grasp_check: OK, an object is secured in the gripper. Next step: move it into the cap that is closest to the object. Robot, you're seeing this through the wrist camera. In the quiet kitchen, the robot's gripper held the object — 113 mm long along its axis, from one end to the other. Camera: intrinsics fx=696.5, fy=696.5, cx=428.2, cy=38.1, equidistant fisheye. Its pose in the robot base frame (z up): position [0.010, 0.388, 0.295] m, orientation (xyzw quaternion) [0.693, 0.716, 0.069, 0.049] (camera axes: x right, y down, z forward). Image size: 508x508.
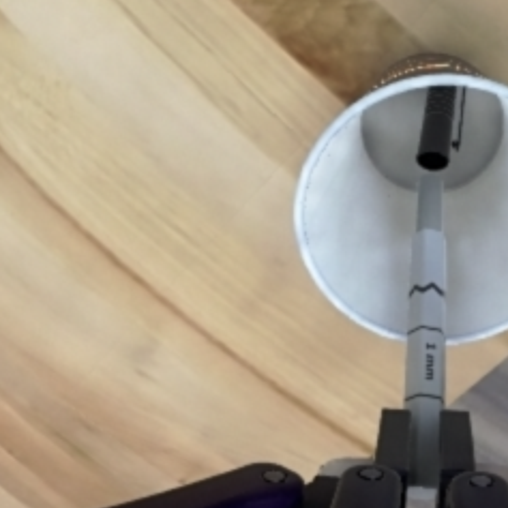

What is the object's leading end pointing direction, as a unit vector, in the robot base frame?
[-0.38, 0.03, -0.92]
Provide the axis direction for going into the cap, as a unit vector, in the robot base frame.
[-0.52, 0.11, -0.85]
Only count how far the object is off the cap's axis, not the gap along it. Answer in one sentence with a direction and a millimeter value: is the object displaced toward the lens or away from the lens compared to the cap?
It is displaced 2 mm toward the lens.
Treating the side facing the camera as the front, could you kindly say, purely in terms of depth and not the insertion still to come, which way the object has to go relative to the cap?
Toward the back
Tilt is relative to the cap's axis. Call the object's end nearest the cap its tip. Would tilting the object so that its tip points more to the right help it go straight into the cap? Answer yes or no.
yes
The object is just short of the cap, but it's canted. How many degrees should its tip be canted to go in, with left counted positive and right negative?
-4.3°
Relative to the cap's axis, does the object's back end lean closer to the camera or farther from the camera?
closer
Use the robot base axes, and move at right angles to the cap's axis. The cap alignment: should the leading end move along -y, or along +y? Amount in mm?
0 mm
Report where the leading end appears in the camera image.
(430, 182)
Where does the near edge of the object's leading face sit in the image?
(431, 173)
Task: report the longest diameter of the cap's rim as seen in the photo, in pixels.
28
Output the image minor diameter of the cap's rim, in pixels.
18
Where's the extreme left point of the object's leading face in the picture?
(417, 181)
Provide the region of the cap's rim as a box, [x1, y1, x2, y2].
[418, 151, 446, 169]
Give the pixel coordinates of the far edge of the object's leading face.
(429, 192)
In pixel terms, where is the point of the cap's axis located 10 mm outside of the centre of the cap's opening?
(429, 182)
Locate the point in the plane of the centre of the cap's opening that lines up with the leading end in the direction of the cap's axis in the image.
(433, 157)
